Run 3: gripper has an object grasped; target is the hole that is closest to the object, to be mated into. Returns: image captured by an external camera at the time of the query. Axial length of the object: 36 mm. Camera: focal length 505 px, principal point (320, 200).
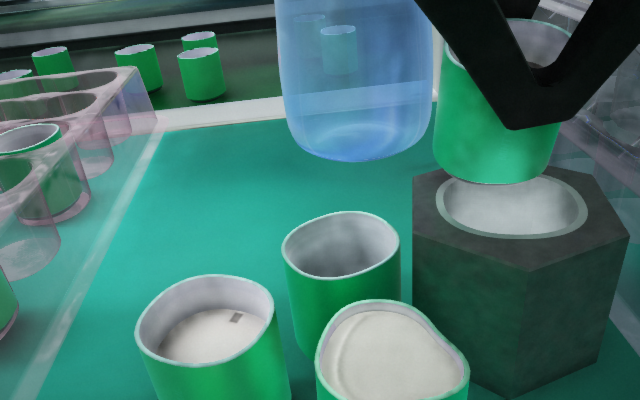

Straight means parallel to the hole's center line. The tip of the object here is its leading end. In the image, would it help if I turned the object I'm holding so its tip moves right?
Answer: Yes
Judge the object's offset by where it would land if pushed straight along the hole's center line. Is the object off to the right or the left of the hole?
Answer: It's off to the left.
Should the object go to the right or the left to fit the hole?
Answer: It should go to the right.
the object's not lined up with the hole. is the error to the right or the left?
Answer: to the left
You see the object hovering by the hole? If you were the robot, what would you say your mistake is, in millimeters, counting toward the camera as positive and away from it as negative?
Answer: -16.1 mm
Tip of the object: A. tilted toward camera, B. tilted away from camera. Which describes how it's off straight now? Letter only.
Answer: B
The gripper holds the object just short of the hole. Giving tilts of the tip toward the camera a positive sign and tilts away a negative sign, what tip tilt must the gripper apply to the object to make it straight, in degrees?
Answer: +13°
